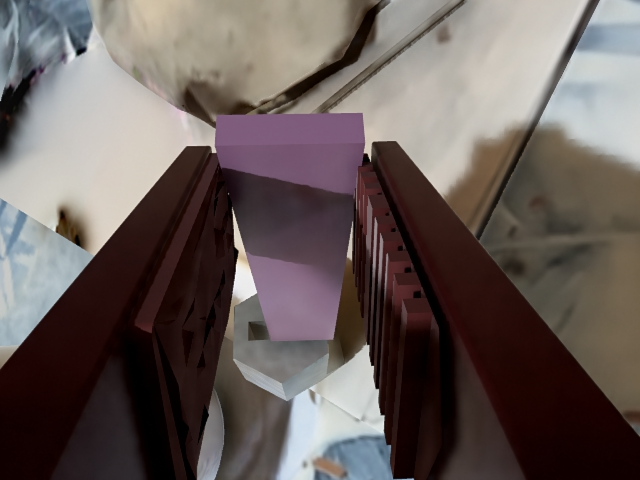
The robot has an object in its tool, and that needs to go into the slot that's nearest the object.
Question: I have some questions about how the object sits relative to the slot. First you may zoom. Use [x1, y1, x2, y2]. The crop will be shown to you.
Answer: [180, 150, 390, 360]
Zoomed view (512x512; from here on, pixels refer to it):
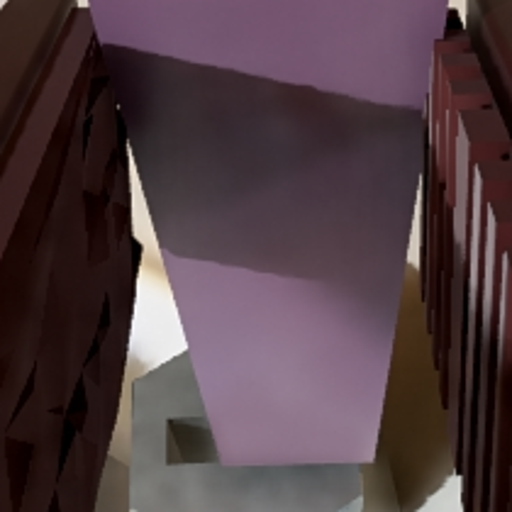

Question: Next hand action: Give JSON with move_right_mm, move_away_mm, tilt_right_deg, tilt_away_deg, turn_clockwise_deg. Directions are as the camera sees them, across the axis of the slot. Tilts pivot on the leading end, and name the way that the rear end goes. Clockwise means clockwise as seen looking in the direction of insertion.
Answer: {"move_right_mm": -6.7, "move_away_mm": 3.0, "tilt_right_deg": 0, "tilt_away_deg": 0, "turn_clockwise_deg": -1}
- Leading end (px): (297, 445)
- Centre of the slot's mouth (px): (245, 437)
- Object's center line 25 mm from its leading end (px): (294, 386)
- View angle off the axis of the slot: 16°
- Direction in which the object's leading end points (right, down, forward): [-0.02, 0.43, 0.90]
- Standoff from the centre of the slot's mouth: 3.0 mm
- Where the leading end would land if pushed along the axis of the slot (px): (297, 451)
